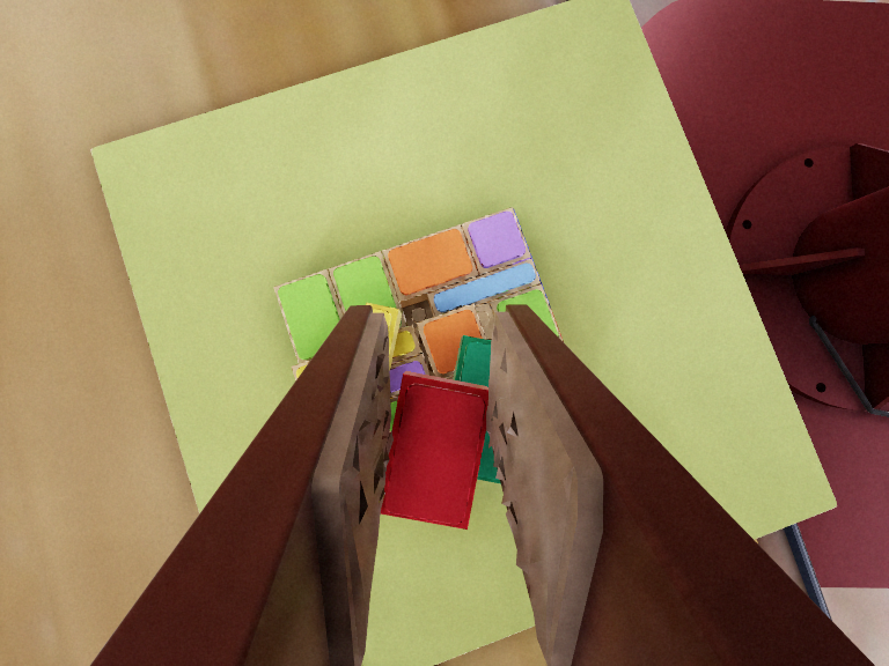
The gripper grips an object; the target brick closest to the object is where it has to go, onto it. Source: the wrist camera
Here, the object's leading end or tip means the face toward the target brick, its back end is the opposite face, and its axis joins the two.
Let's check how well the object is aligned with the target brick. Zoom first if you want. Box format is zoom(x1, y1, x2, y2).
zoom(300, 220, 640, 560)
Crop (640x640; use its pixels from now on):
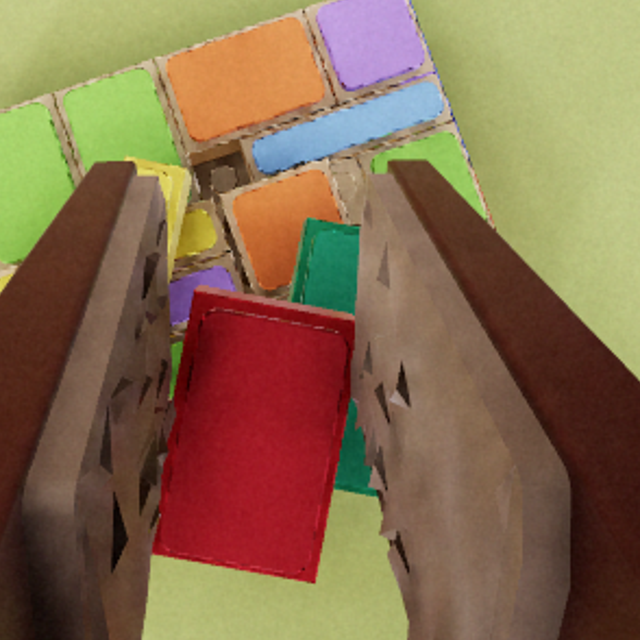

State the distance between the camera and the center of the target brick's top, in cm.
9.8 cm

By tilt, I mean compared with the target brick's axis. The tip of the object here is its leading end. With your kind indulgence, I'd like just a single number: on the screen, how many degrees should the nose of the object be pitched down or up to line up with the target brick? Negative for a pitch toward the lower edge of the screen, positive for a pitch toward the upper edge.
-3.0°

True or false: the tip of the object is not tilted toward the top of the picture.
False

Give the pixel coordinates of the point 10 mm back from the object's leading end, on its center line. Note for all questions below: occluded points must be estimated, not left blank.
(254,438)

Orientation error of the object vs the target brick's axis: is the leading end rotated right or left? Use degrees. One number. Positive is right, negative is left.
-0.6

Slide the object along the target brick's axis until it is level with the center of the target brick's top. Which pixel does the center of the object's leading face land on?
(252,395)

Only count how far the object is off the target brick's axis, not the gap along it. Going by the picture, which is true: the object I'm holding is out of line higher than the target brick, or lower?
lower

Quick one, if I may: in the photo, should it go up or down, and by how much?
Up, 4.4 mm

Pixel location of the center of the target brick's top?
(348,357)

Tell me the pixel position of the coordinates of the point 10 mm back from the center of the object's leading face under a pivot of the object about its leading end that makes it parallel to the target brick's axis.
(253,432)

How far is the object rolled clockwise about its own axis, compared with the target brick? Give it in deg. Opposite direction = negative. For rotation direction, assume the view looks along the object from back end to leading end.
0.0

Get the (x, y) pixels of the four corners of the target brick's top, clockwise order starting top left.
(315,225), (426,246), (383,493), (268,471)

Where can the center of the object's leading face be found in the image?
(253,413)
